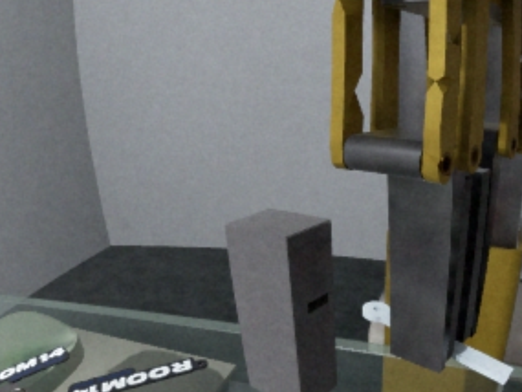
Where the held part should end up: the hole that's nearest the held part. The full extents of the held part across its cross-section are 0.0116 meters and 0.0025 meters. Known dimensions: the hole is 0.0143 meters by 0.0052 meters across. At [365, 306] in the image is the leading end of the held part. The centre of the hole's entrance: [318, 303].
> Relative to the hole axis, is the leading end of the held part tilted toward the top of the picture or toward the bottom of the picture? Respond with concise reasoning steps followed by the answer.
Leading end at [365, 306]
50 mm back along its center line: [471, 357]
If it were straight, that would be at [474, 344]
The difference has a component of 14.0 px toward the bottom of the picture
At about 2.65 px/mm, that's 14.0 / 2.65 = 5.3 mm
Its tail end leans asin(5.3 / 50) = 6° that way, so its leading end points toward the top of the picture
=> Up
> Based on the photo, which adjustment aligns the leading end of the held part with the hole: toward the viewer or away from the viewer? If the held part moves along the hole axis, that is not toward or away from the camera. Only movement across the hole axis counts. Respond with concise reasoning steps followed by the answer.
Leading end at [365, 306], hole at [318, 303]
Gap along the axis ≈ 26.2 mm
Pushed straight in, it lands at [317, 290]
Its miss has a component of 4.4 px toward the viewer
Scale that way ≈ 1.31 px/mm
Offset = 4.4 / 1.31 = 3.4 mm
=> Away
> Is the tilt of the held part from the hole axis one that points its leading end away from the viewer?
No
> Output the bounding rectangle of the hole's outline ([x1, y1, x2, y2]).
[307, 292, 328, 314]
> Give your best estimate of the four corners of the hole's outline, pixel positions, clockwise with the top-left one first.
[307, 304], [327, 292], [328, 302], [308, 314]
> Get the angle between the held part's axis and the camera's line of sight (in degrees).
64°
